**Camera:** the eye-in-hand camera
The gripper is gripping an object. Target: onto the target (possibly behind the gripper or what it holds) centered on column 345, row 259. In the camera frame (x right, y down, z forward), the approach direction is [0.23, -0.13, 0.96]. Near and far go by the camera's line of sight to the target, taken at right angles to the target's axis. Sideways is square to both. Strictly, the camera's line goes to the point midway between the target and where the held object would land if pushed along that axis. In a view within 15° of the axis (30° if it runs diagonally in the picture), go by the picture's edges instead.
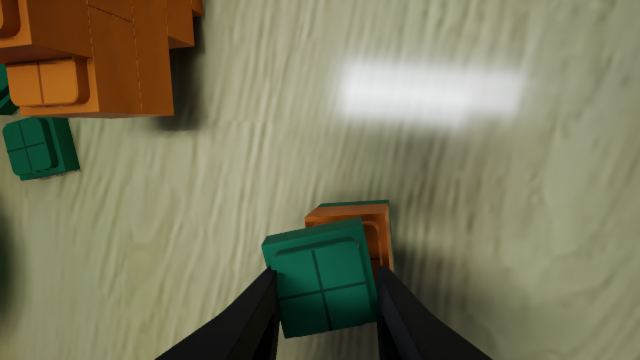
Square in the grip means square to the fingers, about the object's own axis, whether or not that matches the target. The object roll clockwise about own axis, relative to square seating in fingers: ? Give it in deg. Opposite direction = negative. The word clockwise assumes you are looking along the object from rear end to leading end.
-12
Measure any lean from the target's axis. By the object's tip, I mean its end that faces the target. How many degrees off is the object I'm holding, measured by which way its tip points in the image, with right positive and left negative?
-11°
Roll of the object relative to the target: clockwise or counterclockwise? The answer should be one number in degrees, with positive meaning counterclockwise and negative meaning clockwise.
6
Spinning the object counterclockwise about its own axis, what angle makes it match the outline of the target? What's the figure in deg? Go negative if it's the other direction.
-6
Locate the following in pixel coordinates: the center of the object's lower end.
(323, 271)
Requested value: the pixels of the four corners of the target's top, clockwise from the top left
(307, 226), (378, 223), (384, 293), (314, 293)
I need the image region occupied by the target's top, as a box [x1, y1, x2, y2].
[307, 223, 384, 293]
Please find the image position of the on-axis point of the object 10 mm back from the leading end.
(322, 284)
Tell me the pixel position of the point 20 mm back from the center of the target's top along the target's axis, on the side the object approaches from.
(334, 280)
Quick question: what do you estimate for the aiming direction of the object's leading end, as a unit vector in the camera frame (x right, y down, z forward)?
[0.03, -0.16, 0.99]
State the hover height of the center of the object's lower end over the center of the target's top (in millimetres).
17
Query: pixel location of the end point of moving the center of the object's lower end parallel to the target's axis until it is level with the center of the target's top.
(333, 254)
